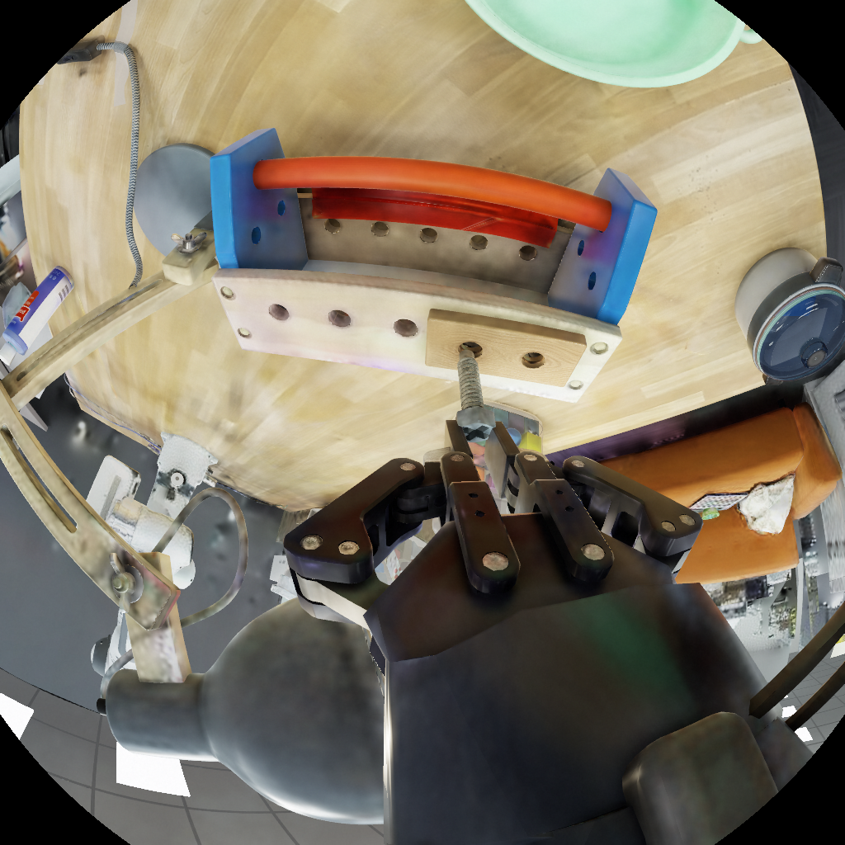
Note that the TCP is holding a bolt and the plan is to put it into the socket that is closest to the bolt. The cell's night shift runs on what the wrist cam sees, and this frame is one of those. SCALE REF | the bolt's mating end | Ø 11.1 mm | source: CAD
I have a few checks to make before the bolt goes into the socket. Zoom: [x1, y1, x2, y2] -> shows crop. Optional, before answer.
[410, 310, 510, 410]
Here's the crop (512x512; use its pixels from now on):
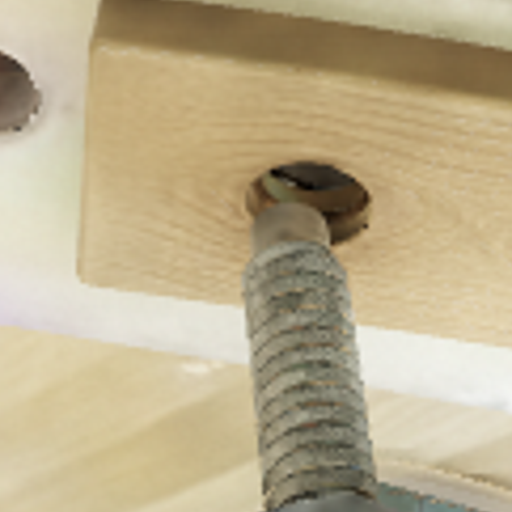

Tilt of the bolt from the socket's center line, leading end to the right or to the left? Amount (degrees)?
left, 10°

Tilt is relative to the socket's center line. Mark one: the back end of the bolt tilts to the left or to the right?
right
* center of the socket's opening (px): [309, 206]
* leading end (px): [287, 225]
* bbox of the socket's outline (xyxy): [248, 163, 371, 247]
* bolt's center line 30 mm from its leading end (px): [314, 448]
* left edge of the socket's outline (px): [247, 200]
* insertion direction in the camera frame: [0.15, -0.85, 0.50]
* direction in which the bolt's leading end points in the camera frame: [-0.02, -0.85, 0.52]
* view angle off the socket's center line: 47°
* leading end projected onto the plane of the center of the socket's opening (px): [289, 209]
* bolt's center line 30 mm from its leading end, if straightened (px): [263, 449]
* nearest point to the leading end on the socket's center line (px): [307, 223]
